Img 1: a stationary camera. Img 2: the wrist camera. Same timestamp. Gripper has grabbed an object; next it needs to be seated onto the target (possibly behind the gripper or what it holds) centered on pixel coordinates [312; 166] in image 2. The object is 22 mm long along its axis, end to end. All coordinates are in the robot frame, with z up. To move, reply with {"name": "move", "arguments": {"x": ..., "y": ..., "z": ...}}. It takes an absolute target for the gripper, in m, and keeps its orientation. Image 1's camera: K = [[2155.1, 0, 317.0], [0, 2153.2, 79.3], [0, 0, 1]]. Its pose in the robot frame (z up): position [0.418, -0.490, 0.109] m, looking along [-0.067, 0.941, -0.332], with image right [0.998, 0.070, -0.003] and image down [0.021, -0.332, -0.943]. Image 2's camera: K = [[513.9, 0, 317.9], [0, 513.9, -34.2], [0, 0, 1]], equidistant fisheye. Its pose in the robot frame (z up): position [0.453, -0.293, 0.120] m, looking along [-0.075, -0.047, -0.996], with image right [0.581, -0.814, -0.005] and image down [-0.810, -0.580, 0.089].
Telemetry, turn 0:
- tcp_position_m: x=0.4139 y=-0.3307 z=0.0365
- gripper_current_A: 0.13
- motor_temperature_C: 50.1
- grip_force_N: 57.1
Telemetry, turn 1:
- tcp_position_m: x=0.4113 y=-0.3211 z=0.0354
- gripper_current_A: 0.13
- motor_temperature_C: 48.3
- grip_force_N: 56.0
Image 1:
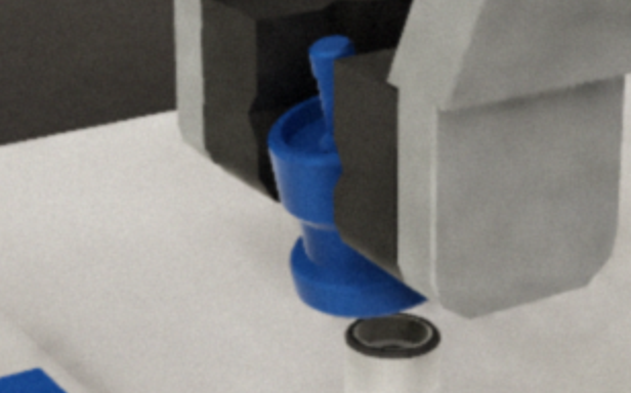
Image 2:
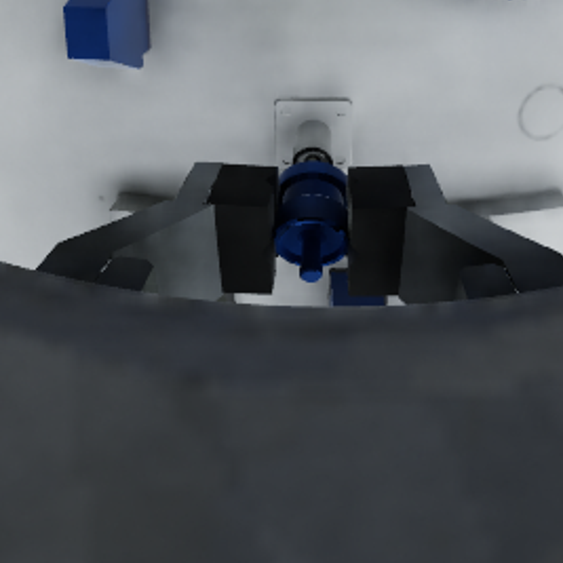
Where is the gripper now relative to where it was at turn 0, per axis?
x=-0.0026 y=0.0096 z=-0.0011
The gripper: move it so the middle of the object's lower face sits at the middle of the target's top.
{"name": "move", "arguments": {"x": 0.4125, "y": -0.3200, "z": 0.0295}}
